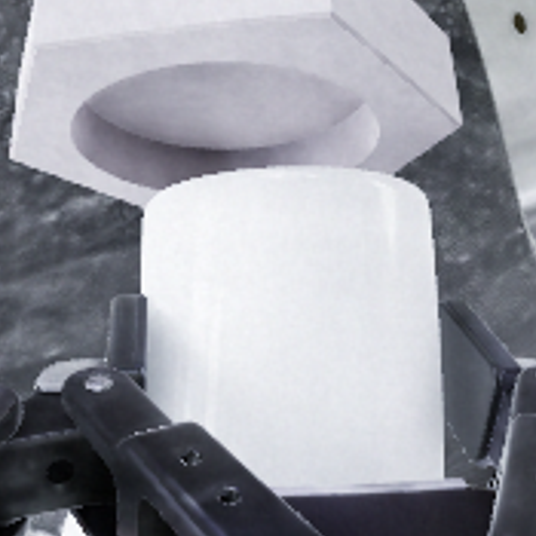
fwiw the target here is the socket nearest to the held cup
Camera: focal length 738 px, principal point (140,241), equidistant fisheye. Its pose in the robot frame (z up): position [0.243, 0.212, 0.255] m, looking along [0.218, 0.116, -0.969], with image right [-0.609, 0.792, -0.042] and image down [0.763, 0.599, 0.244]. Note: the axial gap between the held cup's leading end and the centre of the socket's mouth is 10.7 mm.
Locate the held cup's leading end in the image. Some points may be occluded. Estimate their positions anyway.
(285,204)
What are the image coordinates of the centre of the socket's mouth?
(224,141)
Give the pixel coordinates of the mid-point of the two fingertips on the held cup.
(287,325)
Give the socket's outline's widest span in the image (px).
308
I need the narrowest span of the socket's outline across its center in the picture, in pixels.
135
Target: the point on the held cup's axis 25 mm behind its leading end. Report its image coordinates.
(288,311)
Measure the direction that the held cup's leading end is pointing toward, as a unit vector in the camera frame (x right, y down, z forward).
[0.01, -0.98, 0.19]
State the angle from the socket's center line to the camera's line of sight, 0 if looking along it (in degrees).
65
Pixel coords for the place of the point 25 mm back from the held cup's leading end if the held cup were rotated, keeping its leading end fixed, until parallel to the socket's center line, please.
(287,309)
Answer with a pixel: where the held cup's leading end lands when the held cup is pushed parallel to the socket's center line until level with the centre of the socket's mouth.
(284,162)
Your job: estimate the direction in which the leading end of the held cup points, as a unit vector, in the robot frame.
[-0.71, -0.56, -0.43]
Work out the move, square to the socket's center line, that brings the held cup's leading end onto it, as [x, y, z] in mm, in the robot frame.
[4.8, -15.4, 8.5]
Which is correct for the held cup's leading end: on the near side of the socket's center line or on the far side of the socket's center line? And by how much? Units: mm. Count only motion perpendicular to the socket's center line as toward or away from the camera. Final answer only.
11.9 mm to the far side
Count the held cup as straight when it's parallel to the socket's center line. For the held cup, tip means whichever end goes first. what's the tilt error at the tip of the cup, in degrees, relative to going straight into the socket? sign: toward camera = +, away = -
+6°
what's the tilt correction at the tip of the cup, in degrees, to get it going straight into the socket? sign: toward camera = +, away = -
-6°
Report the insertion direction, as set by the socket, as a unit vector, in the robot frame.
[-0.69, -0.50, -0.52]
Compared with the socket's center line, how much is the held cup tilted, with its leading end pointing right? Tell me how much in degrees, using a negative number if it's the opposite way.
-1
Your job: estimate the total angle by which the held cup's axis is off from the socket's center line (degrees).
6
